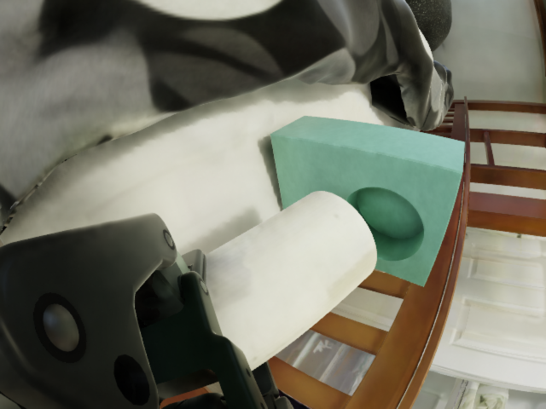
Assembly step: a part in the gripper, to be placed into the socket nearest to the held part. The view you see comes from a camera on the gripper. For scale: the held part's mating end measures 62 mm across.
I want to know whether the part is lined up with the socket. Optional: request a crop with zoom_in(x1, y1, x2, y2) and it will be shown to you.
zoom_in(160, 79, 490, 409)
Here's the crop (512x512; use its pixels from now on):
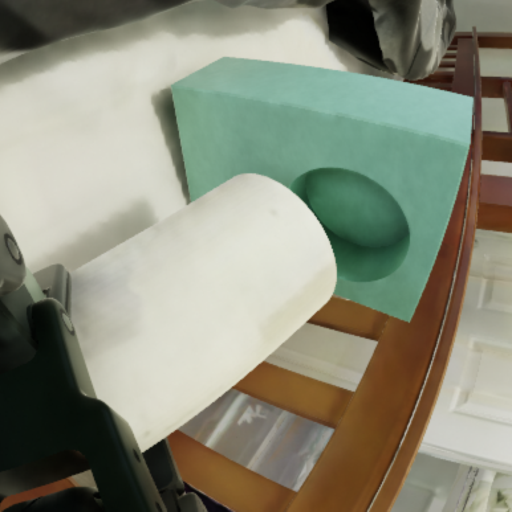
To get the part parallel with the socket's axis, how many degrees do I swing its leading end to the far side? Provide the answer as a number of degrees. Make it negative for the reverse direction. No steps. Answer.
5
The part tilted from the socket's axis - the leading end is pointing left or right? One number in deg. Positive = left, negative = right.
-13
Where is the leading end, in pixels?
(274, 244)
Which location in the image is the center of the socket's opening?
(342, 229)
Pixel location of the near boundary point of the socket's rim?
(376, 182)
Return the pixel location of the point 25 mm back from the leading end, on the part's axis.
(227, 278)
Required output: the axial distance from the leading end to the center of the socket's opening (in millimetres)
31.3
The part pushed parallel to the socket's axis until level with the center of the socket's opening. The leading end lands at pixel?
(306, 201)
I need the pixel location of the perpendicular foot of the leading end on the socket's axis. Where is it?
(314, 276)
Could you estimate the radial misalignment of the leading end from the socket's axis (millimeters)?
20.7
